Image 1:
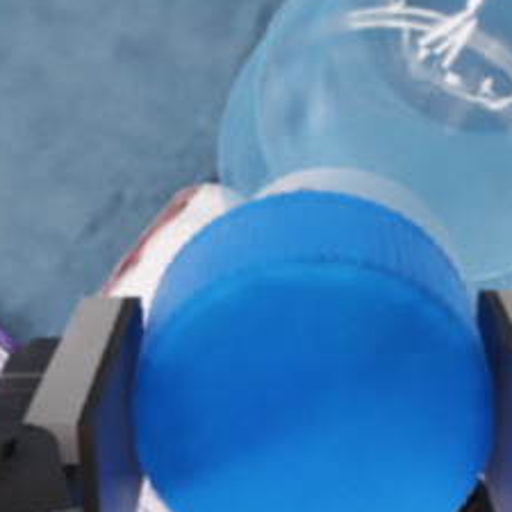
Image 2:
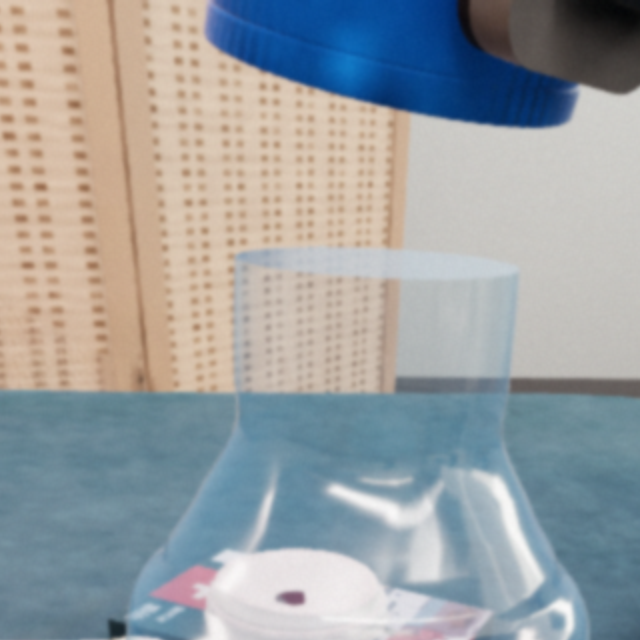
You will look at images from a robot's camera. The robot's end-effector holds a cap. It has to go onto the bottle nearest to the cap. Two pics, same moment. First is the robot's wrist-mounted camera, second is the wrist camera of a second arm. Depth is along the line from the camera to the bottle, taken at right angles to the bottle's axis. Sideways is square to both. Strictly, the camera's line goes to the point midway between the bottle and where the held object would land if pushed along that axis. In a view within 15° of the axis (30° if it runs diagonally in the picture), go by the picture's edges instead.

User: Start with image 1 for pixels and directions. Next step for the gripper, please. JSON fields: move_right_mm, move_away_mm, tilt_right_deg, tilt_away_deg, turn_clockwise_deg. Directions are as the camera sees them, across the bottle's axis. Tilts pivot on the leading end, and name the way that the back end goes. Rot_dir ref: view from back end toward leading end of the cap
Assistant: {"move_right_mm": 0.2, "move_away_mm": 0.6, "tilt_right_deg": -13, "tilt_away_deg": 6, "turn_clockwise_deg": 0}
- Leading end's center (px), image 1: (309, 341)
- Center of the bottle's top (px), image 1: (341, 282)
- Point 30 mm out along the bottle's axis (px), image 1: (287, 389)
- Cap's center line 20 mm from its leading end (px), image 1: (312, 426)
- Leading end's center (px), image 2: (390, 73)
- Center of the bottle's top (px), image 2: (377, 259)
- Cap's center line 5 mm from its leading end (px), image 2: (401, 20)
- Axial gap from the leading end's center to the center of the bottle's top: 19.0 mm
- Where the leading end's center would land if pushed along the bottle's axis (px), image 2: (381, 259)
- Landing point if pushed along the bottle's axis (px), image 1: (342, 278)
